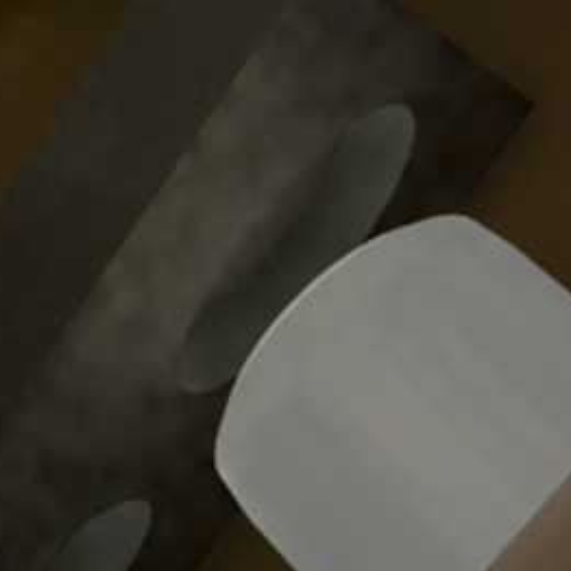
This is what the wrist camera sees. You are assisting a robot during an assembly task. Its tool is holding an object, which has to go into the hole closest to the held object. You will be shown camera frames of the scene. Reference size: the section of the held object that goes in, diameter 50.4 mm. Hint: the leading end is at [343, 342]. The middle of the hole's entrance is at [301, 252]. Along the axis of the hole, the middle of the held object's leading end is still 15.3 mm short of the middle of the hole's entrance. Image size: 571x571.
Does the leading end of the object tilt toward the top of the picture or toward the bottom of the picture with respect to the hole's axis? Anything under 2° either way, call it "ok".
Up

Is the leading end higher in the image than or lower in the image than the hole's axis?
Lower

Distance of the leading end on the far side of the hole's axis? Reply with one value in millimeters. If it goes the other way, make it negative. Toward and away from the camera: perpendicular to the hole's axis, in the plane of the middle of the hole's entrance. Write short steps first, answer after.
Leading end at [343, 342], hole at [301, 252]
Gap along the axis ≈ 15.3 mm
Pushed straight in, it lands at [257, 274]
Its miss has a component of 20.8 px to the near side
Scale that way ≈ 2.0 px/mm
Offset = 20.8 / 2.0 = 10.4 mm
Final answer: -10.4

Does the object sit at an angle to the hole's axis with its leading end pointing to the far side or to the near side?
Far side

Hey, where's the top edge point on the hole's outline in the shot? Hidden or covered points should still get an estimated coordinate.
[412, 114]

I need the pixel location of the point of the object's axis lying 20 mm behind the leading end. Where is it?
[443, 439]

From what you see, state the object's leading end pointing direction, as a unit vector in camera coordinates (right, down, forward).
[-0.70, -0.65, 0.30]

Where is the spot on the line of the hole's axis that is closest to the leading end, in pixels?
[383, 316]
